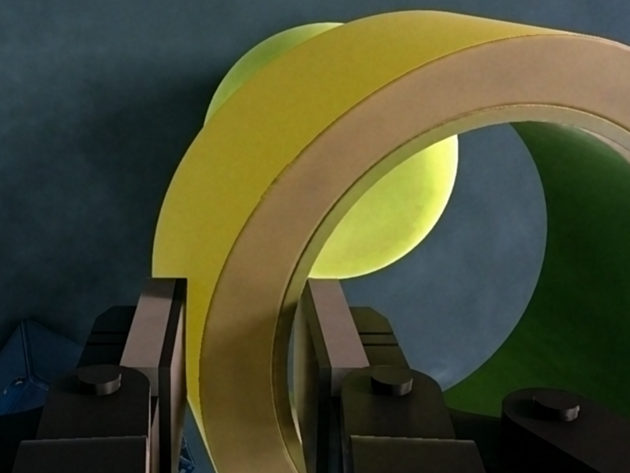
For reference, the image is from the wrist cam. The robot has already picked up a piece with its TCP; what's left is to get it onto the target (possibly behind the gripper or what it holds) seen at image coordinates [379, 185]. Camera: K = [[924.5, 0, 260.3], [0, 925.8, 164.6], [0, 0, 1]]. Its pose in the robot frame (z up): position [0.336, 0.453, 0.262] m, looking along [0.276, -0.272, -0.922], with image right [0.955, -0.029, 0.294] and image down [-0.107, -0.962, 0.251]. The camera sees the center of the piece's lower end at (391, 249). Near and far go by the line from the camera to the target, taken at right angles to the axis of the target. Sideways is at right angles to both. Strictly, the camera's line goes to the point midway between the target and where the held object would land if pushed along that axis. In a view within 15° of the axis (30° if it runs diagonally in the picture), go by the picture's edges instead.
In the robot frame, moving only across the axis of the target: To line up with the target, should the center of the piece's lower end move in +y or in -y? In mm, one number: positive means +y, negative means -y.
11.5
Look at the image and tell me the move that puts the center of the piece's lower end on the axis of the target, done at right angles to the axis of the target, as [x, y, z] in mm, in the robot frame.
[1.6, 11.5, 0.0]
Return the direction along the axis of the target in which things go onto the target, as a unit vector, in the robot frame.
[0.00, 0.00, -1.00]
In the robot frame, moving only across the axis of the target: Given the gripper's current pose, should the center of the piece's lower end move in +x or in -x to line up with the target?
+x
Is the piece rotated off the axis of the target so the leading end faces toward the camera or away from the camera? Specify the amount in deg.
away, 3 deg
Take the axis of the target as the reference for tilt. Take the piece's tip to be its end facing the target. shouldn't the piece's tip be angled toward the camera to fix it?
yes
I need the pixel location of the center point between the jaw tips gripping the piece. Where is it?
(242, 349)
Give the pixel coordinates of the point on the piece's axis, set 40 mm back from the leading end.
(479, 320)
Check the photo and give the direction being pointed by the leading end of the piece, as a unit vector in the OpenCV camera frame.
[-0.25, -0.23, 0.94]
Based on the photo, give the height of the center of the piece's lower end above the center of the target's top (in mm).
9.9 mm
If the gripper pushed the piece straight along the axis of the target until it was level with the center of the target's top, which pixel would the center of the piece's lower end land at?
(372, 234)
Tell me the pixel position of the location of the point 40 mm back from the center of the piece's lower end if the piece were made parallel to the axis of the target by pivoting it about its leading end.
(487, 325)
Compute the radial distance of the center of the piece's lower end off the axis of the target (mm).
11.6 mm
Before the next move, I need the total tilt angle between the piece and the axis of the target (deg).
3 deg
